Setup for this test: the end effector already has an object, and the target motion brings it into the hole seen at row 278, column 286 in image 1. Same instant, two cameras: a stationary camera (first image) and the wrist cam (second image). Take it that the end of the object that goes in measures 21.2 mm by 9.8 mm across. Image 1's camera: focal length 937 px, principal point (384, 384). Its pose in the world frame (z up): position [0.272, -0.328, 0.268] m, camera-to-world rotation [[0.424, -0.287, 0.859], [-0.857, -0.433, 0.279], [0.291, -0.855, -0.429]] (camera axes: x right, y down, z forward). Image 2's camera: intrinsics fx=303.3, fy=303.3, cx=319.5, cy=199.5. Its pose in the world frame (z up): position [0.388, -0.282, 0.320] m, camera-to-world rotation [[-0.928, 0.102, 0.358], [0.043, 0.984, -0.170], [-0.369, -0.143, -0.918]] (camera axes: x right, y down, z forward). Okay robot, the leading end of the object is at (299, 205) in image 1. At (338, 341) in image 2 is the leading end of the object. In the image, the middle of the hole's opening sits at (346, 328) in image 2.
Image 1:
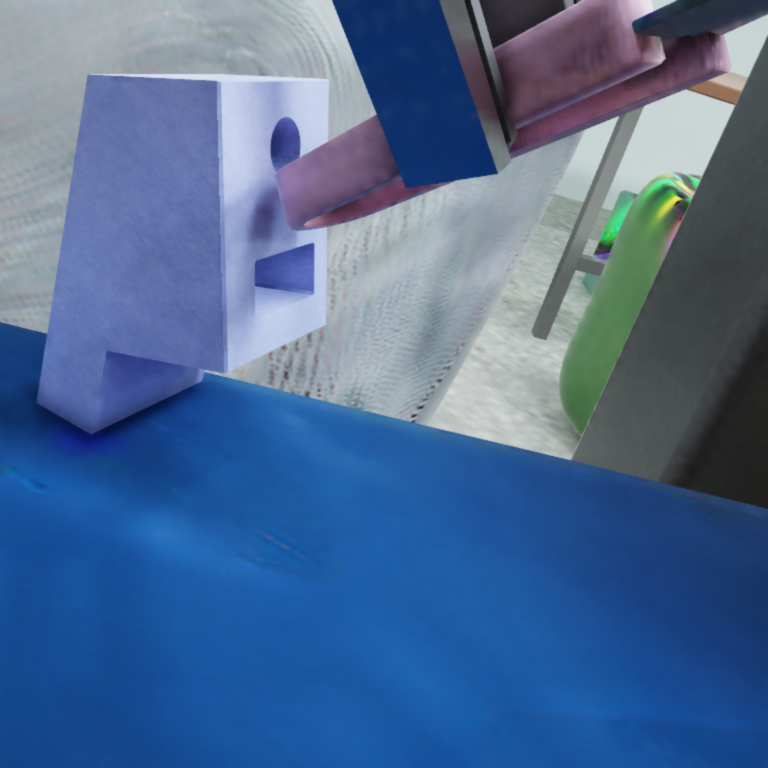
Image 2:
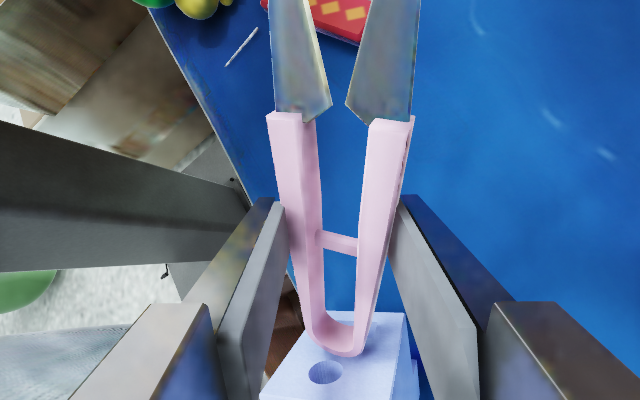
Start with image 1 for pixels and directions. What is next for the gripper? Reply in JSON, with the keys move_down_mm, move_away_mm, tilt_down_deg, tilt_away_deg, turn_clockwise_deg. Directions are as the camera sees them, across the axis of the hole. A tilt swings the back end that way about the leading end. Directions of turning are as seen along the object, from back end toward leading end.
{"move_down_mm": 13.9, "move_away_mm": 4.7, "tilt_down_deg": 20, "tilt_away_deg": 21, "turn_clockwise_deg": -5}
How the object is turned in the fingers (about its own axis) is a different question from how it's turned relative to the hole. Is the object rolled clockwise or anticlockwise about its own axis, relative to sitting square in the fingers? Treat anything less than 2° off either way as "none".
Clockwise
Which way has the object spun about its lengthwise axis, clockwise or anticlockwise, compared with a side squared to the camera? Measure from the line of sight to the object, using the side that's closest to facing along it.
Clockwise
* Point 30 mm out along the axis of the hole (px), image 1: (430, 299)
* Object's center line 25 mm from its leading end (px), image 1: (395, 160)
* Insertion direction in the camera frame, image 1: [-0.90, -0.17, 0.39]
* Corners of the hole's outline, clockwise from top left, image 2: (324, 319), (377, 321), (372, 338), (314, 334)
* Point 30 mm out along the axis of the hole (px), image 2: (335, 252)
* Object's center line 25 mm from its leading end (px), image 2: (338, 291)
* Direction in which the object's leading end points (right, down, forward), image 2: [0.03, 0.83, 0.56]
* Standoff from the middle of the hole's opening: 3.7 mm
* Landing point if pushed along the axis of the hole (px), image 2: (339, 351)
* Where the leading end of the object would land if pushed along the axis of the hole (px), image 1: (281, 203)
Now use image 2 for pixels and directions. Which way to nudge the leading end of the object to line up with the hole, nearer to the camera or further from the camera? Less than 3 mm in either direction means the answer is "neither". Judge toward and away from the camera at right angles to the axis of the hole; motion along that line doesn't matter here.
Further
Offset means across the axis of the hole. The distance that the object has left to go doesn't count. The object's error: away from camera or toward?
Toward the camera.
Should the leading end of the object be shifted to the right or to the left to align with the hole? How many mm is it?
3.7 mm right
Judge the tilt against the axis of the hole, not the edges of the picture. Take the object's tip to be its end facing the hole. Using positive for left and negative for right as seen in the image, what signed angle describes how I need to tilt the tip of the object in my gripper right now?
-6°
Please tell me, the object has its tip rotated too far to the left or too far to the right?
Too far to the left.
